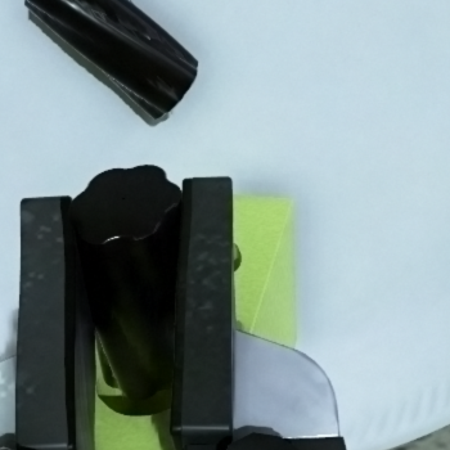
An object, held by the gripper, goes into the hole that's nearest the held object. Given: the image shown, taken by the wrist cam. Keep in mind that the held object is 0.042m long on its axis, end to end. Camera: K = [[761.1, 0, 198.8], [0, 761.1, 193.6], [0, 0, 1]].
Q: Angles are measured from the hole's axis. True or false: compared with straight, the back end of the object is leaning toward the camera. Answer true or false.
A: true
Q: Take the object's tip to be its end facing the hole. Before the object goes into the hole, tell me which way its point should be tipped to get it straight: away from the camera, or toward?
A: Toward
